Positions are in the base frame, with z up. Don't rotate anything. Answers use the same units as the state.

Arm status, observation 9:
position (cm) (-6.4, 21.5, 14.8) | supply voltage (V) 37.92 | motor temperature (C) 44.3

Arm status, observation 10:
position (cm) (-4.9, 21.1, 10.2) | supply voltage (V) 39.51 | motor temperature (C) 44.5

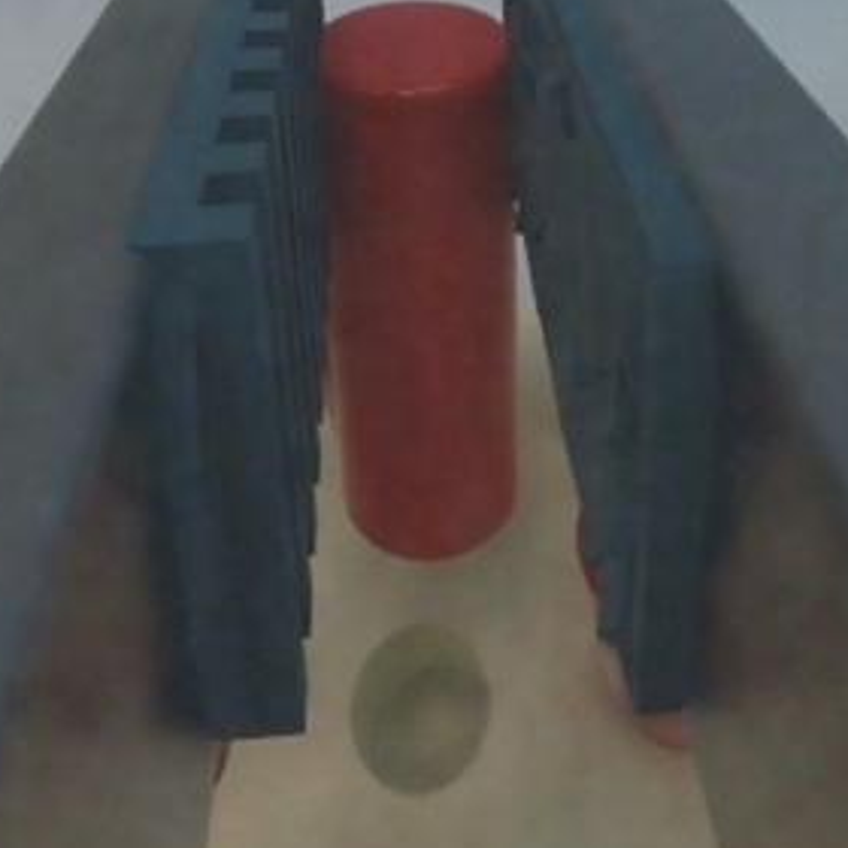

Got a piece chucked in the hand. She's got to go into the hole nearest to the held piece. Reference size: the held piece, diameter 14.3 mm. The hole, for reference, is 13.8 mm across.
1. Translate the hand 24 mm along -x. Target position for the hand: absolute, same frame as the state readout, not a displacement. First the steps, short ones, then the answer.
Now at (-4.9, 21.1, 10.2)
Move by (-2.4, 0.0, 0.0)
x: -4.9 - 2.4 = -7.3
y: 21.1 + 0.0 = 21.1
z: 10.2 + 0.0 = 10.2
Answer: (-7.3, 21.1, 10.2)
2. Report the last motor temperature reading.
44.5 C
